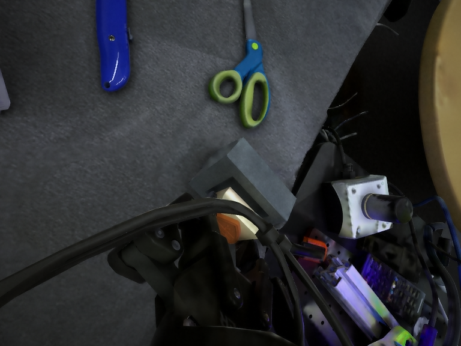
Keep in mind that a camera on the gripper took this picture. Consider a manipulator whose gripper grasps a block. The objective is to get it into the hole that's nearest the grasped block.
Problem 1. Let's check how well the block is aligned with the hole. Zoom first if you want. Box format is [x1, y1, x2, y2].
[210, 160, 320, 270]
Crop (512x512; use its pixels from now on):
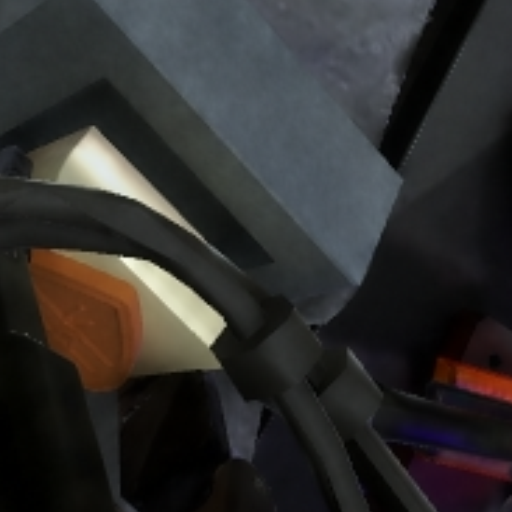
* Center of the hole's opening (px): [115, 201]
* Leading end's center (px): [99, 236]
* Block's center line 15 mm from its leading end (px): [69, 291]
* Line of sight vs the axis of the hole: 56.1°
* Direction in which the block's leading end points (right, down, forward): [0.42, -0.64, 0.64]
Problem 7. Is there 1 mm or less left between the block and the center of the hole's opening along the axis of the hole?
No
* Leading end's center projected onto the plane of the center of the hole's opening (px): [115, 213]
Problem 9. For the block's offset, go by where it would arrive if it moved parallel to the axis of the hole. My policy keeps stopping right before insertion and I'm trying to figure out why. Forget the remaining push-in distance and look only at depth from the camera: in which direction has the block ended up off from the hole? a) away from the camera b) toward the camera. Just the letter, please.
a
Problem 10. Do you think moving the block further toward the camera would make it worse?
No
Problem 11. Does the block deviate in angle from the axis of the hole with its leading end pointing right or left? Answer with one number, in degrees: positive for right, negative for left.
-4.0
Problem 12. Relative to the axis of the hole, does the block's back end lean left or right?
Right
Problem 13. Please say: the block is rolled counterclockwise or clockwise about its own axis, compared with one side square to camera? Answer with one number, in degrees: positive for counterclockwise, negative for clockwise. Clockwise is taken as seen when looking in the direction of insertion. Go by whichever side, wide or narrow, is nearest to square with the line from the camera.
-26.8
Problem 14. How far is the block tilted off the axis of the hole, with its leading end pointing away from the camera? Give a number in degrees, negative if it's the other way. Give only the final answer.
-0.4
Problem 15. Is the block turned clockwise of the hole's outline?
Yes.
